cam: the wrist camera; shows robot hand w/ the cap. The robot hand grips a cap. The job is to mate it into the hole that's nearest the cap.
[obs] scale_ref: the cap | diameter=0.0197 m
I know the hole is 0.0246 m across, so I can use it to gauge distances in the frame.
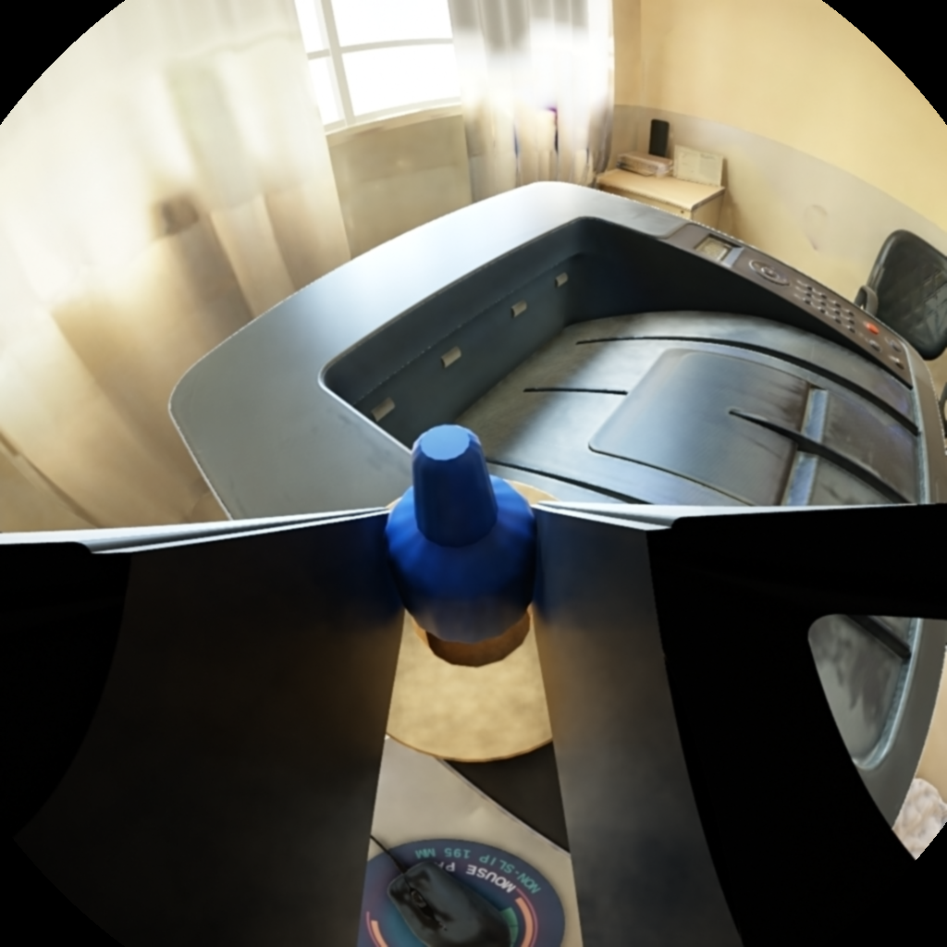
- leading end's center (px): (467, 578)
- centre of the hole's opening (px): (472, 605)
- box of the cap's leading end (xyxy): [401, 521, 535, 643]
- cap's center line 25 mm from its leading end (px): (448, 463)
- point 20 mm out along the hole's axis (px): (462, 569)
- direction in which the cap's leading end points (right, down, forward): [0.06, 0.65, 0.76]
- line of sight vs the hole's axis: 17 deg

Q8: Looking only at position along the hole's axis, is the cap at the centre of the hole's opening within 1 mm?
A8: no
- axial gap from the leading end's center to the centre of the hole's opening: 2.19 cm
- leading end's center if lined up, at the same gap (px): (461, 564)
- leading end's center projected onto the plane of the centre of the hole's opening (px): (476, 615)

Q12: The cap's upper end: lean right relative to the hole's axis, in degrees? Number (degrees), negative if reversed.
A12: 2

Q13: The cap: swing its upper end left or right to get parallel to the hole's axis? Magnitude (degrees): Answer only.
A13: left, 2 deg

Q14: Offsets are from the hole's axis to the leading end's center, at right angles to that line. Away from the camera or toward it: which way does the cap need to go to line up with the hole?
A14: away

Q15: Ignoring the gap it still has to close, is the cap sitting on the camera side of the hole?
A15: Yes

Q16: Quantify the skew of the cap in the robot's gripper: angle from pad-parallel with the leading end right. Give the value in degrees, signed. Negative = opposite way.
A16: 0

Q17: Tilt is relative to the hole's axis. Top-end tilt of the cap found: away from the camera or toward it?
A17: The top end is tilted 5° away from the camera.

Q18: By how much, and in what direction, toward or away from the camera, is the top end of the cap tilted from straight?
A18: 5° away from the camera
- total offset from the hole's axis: 0.23 cm
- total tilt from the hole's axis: 6 deg
